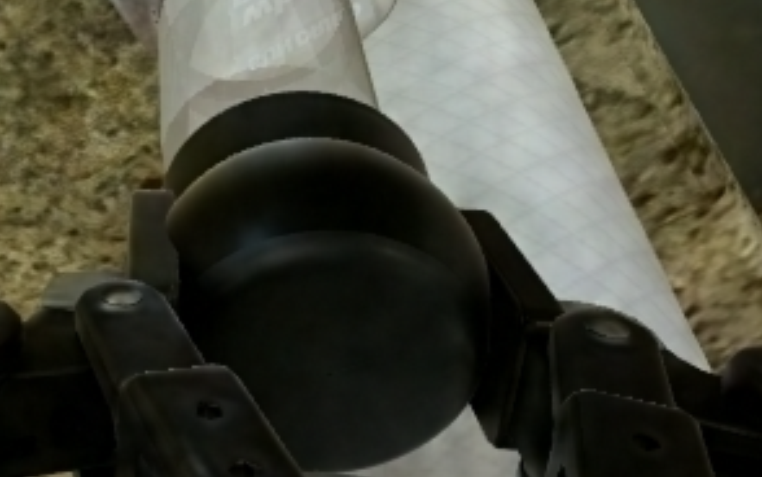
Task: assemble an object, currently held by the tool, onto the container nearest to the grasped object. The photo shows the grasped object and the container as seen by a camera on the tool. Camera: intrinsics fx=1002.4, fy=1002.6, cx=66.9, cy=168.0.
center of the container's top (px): (271, 151)
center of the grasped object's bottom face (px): (292, 208)
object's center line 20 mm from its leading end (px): (304, 276)
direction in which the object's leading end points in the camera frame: [0.09, -0.52, 0.85]
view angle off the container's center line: 43°
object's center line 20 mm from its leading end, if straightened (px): (305, 294)

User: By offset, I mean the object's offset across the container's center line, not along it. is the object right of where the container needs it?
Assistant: yes

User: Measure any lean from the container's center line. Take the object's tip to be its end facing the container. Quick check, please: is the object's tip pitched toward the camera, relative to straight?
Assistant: No
